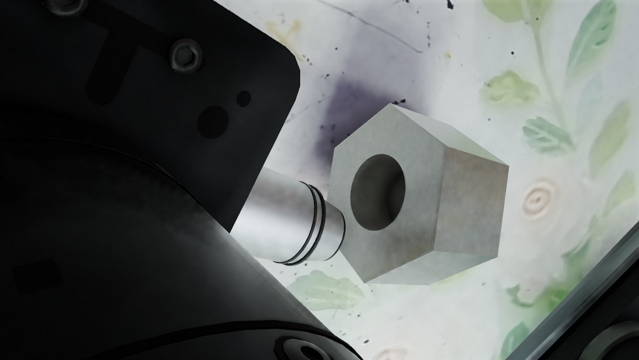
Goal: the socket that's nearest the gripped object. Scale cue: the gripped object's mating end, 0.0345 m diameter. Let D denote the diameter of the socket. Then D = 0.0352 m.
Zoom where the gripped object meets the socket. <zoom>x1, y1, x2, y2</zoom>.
<zoom>140, 90, 410, 360</zoom>
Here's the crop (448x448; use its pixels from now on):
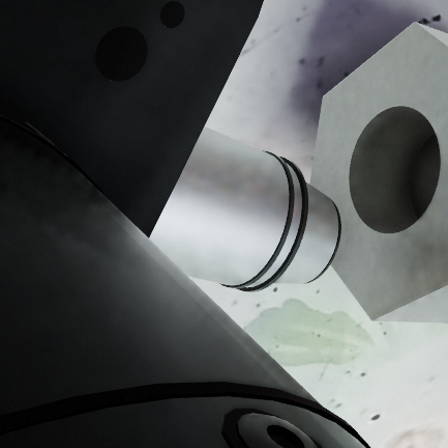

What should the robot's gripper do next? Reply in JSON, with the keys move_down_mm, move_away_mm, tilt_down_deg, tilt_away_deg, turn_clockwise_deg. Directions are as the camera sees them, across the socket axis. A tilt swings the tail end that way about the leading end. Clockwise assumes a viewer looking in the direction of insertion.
{"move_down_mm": -21.6, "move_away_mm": -5.3, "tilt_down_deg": 9, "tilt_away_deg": 0, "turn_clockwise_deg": 0}
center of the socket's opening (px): (391, 169)
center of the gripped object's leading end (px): (310, 238)
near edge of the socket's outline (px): (439, 173)
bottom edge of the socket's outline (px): (382, 233)
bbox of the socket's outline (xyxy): [349, 106, 440, 233]
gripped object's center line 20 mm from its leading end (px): (250, 219)
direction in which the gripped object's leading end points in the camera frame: [0.75, 0.31, 0.59]
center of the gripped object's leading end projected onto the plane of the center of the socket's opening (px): (367, 245)
